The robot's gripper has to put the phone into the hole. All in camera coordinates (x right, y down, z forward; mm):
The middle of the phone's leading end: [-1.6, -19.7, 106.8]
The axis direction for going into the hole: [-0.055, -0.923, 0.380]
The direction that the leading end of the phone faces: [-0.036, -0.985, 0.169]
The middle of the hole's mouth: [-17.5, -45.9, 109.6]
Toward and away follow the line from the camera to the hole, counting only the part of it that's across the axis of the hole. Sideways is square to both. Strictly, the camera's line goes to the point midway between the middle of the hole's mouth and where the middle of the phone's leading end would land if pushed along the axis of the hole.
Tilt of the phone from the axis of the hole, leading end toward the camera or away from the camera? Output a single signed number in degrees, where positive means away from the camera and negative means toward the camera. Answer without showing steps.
-13

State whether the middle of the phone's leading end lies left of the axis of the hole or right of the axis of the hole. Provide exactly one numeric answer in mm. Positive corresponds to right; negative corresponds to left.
15

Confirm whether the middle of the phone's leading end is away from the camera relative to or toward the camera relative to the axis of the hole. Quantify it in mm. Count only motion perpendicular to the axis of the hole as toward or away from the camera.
away, 6 mm
